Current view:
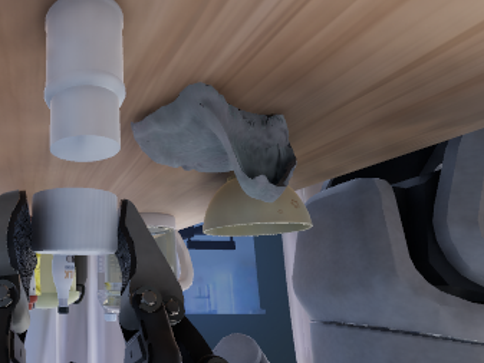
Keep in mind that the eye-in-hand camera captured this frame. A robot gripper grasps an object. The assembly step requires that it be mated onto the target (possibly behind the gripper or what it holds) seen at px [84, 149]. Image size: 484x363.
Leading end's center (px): (74, 197)
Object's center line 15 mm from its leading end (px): (74, 231)
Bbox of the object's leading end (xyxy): [32, 187, 116, 205]
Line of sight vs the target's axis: 68°
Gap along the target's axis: 23.2 mm
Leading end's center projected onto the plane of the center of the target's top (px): (74, 147)
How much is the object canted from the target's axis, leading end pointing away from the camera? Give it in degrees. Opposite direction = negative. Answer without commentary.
-1
